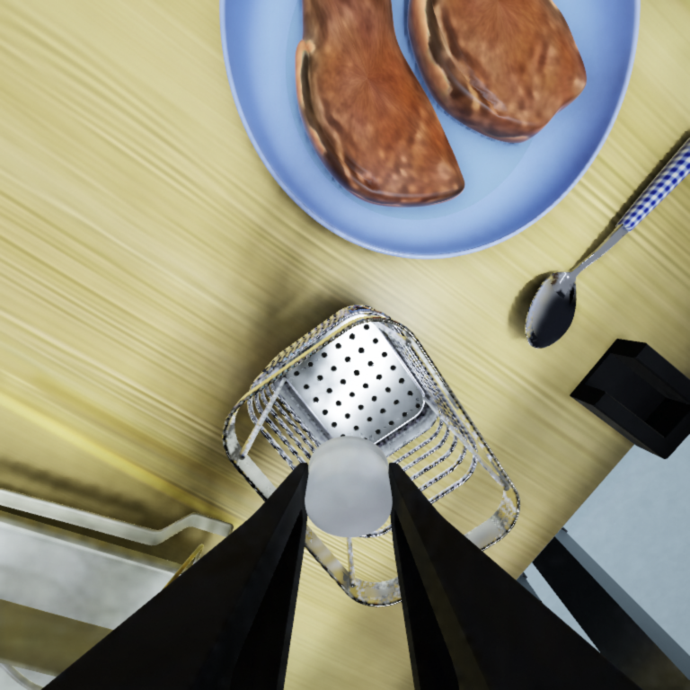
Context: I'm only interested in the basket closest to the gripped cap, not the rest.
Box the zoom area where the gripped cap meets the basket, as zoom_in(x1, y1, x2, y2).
zoom_in(160, 200, 590, 630)
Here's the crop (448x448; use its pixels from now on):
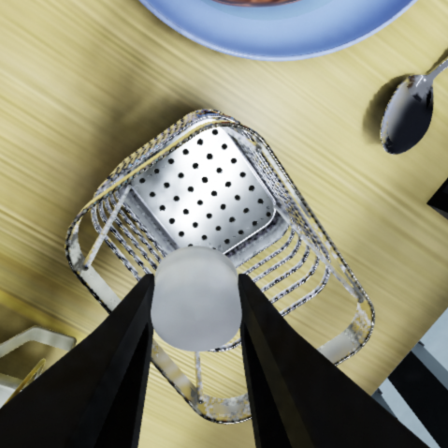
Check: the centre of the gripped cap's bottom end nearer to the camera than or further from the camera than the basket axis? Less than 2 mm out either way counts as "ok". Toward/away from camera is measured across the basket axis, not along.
further
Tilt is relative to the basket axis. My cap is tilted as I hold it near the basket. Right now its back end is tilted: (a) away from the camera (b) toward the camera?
a
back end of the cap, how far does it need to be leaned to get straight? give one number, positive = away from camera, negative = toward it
-8°
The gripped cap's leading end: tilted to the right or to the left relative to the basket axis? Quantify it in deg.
5 degrees right
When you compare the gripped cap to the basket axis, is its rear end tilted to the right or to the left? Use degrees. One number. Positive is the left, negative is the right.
5
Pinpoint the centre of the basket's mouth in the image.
(216, 242)
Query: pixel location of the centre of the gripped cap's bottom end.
(196, 279)
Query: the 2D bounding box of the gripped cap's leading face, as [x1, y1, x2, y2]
[155, 244, 238, 310]
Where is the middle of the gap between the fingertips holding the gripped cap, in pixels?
(196, 287)
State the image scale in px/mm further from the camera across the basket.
2.1
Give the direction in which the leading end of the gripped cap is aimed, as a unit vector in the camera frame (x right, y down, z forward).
[0.02, -0.33, 0.94]
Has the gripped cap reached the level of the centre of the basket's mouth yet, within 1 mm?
no
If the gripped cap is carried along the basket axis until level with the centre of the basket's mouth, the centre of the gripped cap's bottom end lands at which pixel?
(193, 252)
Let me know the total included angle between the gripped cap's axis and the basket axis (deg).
10
